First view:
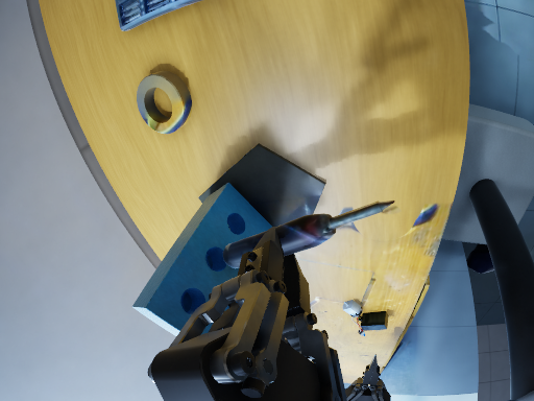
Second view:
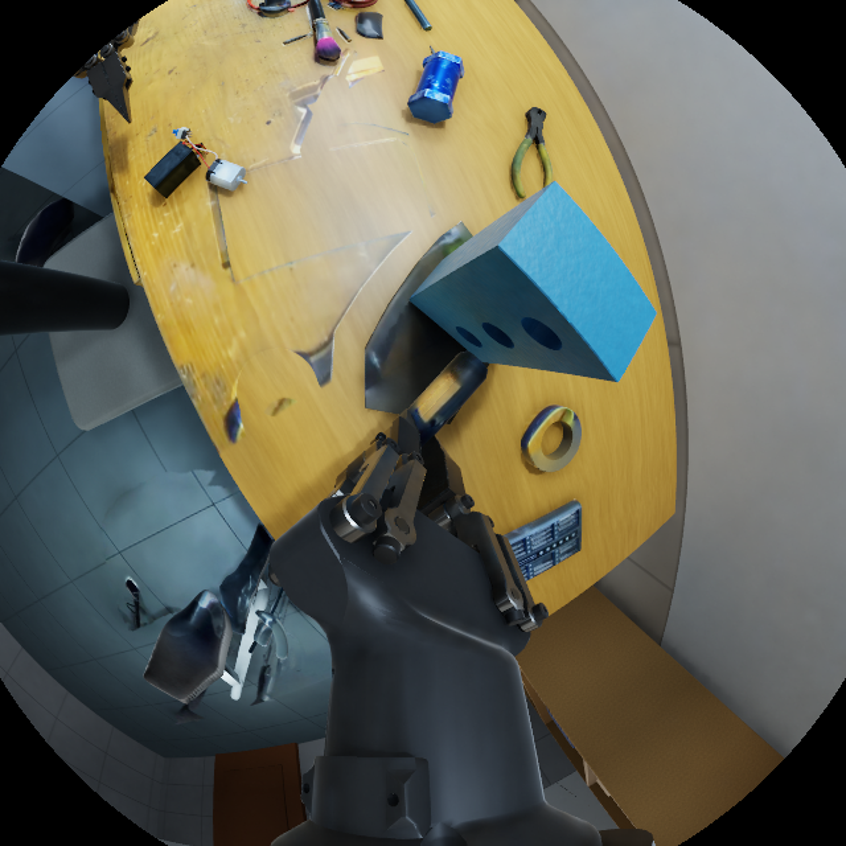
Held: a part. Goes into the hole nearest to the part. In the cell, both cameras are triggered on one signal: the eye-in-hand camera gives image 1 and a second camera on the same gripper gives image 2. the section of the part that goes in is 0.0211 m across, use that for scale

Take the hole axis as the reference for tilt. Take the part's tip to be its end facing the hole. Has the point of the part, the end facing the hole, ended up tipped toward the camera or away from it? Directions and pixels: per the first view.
Toward the camera

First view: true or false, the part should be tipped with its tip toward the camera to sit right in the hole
false

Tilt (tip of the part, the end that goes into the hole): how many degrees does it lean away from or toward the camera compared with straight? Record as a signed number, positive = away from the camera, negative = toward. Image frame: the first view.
-6°

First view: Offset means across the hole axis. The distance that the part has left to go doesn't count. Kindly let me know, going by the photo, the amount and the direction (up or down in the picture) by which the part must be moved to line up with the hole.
Up, 1.7 mm

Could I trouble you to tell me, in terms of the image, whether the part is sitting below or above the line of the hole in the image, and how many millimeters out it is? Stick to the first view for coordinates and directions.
Below, 1.7 mm

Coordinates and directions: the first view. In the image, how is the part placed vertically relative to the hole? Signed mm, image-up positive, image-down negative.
-1.7 mm
